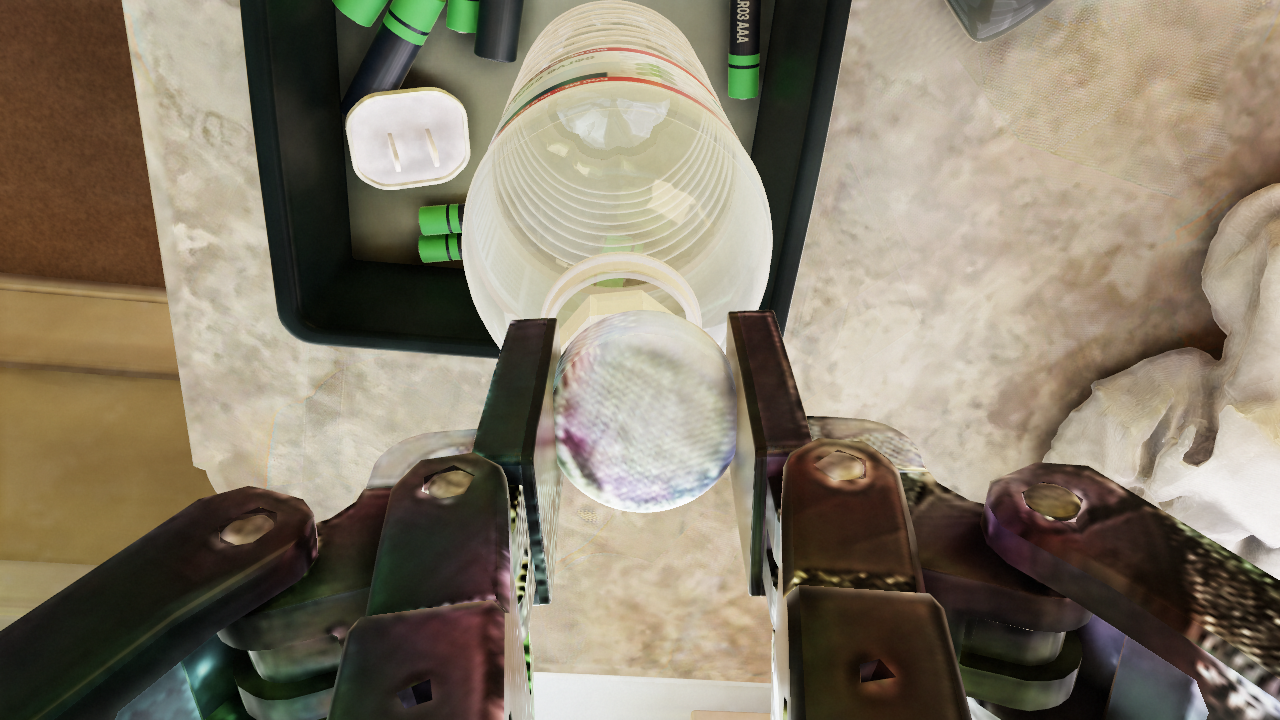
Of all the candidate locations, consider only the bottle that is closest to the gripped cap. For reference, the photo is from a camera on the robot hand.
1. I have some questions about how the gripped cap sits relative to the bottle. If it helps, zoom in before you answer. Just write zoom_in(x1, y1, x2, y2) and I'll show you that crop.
zoom_in(420, 240, 740, 560)
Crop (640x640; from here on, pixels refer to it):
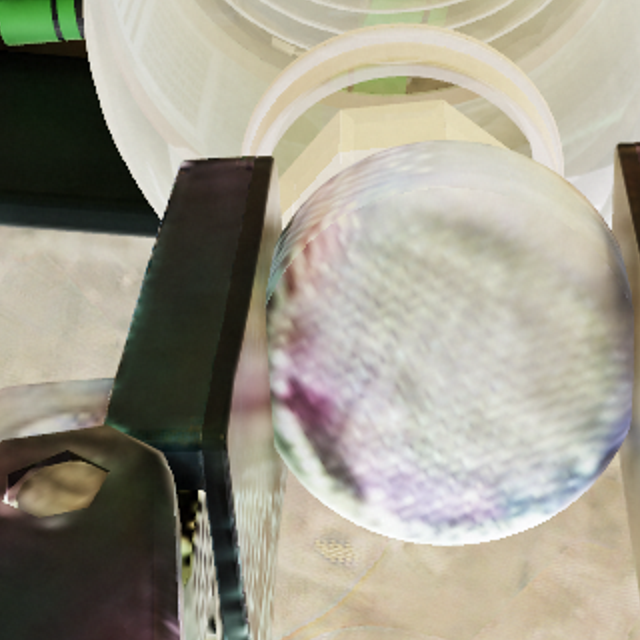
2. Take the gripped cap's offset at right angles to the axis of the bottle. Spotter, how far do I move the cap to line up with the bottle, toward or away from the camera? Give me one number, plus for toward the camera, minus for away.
-3.4 mm
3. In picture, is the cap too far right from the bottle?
Yes
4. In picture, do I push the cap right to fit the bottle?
No
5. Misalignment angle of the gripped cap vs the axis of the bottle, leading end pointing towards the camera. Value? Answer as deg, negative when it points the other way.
-11
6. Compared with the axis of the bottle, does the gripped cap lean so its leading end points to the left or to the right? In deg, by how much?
1° right
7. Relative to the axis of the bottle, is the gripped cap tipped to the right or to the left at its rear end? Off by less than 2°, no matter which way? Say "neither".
neither
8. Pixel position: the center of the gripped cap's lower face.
(447, 318)
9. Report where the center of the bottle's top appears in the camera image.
(405, 259)
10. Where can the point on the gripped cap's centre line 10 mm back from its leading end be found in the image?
(448, 373)
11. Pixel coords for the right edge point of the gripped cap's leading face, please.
(633, 309)
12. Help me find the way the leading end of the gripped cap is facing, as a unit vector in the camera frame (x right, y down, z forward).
[-0.01, -0.32, 0.95]
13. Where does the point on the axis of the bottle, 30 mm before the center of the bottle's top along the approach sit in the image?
(414, 489)
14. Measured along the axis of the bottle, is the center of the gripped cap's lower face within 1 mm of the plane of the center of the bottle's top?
No
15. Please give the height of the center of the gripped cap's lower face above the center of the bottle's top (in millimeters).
14.7
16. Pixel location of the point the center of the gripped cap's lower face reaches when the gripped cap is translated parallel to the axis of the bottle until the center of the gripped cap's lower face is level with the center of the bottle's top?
(439, 220)
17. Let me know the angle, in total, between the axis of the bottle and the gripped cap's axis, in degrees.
11
